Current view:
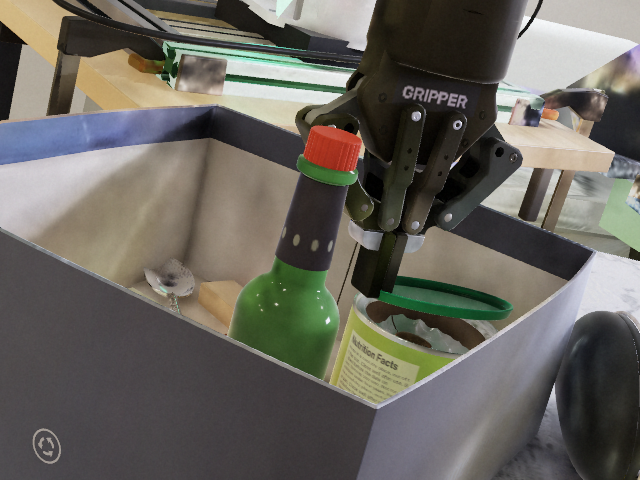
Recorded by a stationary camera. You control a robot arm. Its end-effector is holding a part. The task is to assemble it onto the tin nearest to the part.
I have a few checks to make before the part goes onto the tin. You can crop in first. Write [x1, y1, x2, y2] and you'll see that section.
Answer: [260, 140, 540, 420]
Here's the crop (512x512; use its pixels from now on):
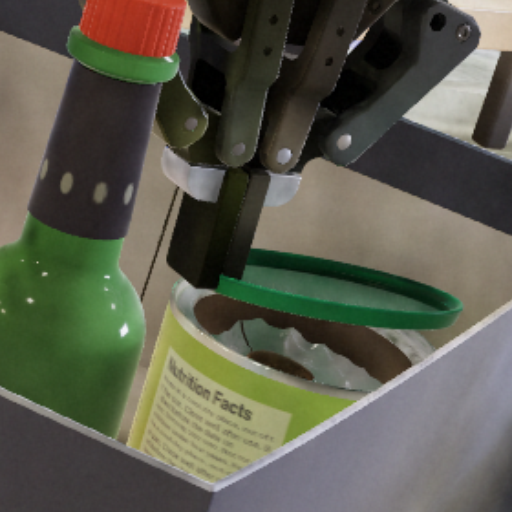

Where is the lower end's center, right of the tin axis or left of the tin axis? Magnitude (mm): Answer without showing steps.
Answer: Left, 0.4 mm

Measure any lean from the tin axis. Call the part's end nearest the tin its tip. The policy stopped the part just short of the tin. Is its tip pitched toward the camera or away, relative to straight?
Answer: Its tip is pitched toward the camera.

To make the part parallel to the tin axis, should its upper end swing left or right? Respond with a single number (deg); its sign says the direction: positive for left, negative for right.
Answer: -7

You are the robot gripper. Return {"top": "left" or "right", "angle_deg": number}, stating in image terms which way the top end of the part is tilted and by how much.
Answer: {"top": "left", "angle_deg": 7}
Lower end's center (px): (316, 296)
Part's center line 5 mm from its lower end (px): (319, 280)
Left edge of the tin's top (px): (172, 284)
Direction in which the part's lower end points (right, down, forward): [-0.17, 0.98, 0.12]
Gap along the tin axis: 10.0 mm
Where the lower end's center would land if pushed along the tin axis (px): (307, 326)
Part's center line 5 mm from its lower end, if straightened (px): (321, 281)
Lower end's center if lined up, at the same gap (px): (317, 298)
